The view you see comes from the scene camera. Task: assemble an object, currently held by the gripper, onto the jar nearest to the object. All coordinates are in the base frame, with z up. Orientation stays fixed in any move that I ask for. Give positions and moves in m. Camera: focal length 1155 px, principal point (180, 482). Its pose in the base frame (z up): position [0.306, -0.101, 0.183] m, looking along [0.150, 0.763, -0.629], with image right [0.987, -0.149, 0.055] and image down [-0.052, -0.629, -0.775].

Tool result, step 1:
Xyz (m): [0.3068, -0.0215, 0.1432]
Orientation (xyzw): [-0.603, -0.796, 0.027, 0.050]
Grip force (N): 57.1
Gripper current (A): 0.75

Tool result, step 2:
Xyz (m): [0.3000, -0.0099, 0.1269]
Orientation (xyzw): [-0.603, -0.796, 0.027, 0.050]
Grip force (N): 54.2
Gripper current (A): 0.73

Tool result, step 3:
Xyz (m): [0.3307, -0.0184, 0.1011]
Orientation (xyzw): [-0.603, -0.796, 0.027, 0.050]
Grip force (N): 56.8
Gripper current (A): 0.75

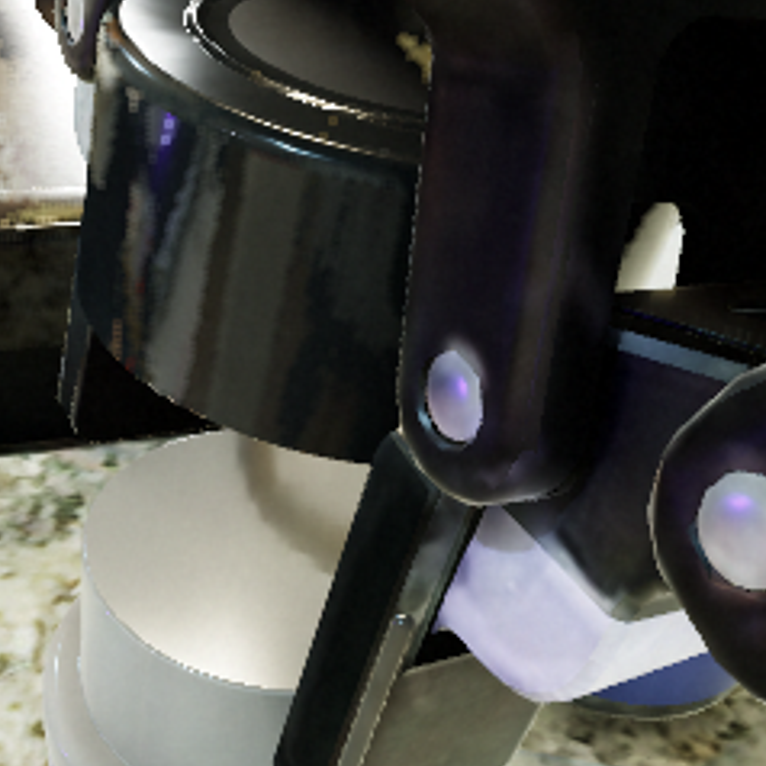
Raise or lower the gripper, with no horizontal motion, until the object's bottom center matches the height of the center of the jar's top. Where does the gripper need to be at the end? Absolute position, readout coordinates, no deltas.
[0.3307, -0.0184, 0.0740]
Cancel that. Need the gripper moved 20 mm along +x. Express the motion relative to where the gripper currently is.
[0.0200, 0.0000, 0.0000]
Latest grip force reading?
56.8 N
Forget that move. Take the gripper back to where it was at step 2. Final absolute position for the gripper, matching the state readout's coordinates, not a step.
[0.3000, -0.0099, 0.1269]
